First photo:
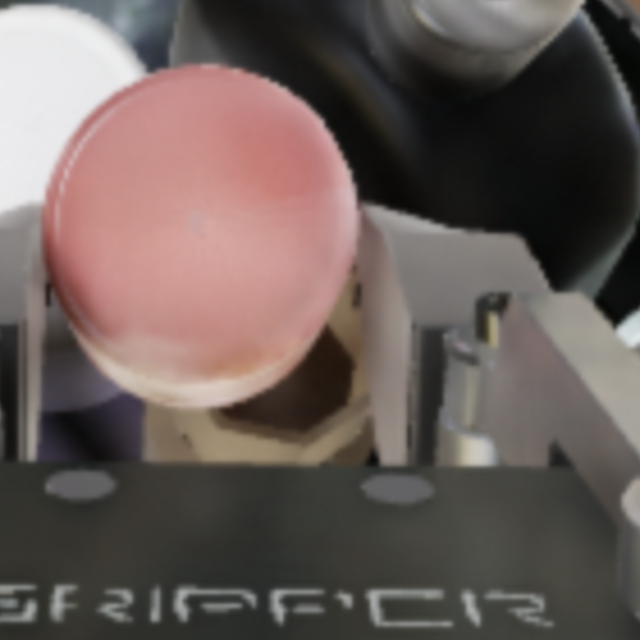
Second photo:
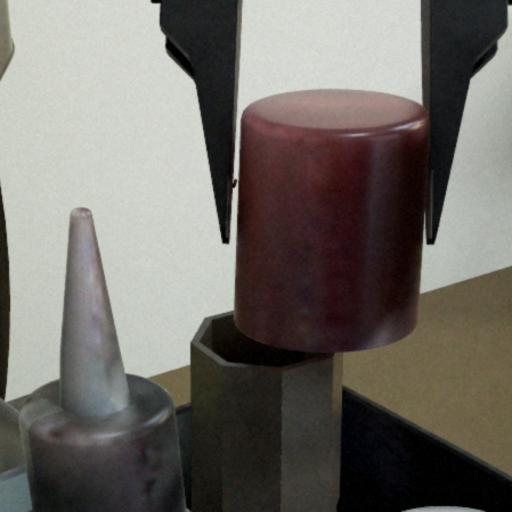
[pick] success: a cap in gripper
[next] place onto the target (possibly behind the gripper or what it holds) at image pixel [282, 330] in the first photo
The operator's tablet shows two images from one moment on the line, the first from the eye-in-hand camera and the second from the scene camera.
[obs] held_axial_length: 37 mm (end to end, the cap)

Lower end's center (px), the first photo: [197, 268]
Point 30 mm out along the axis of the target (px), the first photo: [302, 273]
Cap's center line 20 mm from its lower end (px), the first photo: [203, 242]
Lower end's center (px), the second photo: [325, 320]
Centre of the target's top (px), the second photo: [267, 337]
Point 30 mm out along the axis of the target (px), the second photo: [268, 174]
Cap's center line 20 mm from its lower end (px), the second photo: [328, 206]
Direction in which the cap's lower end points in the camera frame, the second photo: [-0.01, 0.96, 0.27]
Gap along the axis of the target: 0.6 cm
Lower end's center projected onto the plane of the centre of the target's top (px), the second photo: [325, 352]
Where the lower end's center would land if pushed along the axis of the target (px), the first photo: [195, 279]
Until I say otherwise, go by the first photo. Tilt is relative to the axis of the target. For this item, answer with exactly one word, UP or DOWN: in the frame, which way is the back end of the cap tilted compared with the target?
DOWN
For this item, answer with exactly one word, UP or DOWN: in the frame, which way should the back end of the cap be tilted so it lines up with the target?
UP
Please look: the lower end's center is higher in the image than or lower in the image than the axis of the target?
Higher
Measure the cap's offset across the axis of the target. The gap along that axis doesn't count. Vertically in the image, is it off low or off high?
High
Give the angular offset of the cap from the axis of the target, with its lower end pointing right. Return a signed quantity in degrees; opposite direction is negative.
0
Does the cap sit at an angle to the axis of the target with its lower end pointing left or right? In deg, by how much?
0°
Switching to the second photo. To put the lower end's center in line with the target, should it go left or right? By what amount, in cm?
1.0 cm left
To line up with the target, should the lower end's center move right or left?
Left
